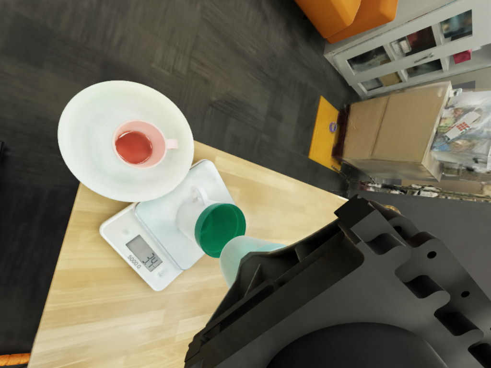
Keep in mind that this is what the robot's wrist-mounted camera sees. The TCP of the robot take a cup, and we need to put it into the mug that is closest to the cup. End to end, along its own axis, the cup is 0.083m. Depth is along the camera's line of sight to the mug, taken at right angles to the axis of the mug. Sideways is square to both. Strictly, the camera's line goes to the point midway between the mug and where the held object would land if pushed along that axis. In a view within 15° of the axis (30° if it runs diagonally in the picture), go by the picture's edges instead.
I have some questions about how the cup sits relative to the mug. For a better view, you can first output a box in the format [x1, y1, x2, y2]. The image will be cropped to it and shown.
[150, 180, 300, 330]
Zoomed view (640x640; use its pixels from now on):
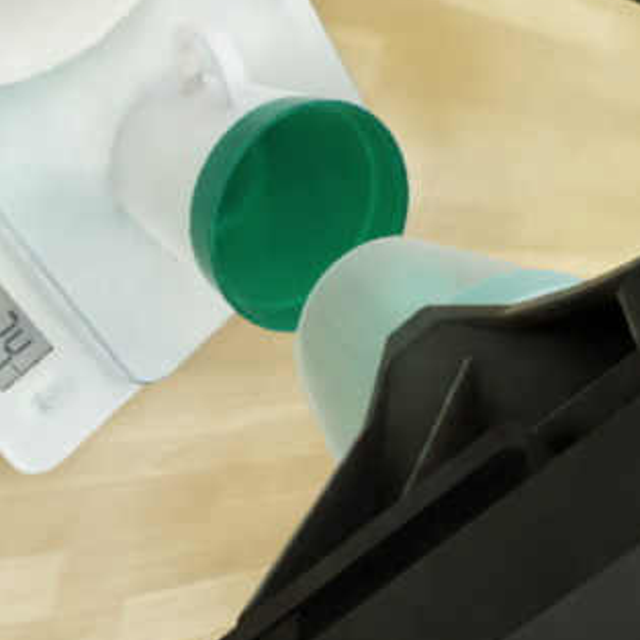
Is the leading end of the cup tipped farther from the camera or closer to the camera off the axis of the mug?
farther
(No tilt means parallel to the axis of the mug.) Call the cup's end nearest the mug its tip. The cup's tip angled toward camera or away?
away
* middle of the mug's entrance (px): (318, 215)
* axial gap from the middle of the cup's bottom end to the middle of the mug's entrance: 0.039 m
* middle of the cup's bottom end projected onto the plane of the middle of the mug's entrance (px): (313, 287)
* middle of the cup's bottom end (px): (385, 332)
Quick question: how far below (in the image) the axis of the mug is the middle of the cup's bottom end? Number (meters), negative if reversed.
+0.020
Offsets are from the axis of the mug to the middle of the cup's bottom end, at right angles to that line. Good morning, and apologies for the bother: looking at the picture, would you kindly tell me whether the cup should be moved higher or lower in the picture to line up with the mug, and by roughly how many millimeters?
Higher, by 20 mm
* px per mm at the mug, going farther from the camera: 2.5
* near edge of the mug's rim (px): (234, 166)
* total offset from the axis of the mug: 0.023 m
